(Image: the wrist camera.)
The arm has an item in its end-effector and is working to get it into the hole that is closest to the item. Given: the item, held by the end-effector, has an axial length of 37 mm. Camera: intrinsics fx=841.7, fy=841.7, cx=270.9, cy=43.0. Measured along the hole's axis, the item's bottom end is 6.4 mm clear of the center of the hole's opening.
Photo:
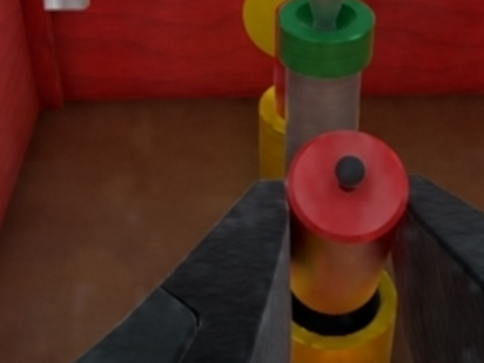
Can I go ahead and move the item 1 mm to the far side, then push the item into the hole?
No. Tilt the item's top 2° left and 26° to the far side, pivoting on its bottom. Then make that move, and push it straight in.

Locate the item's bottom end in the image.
[332, 267]

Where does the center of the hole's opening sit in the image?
[330, 293]

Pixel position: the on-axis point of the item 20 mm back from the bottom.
[341, 219]

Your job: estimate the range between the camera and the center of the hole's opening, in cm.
13.4 cm

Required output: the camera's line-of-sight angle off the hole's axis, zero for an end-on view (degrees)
41

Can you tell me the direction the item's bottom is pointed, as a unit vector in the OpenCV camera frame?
[0.01, 0.53, 0.85]

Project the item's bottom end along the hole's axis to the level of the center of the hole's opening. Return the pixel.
[330, 296]
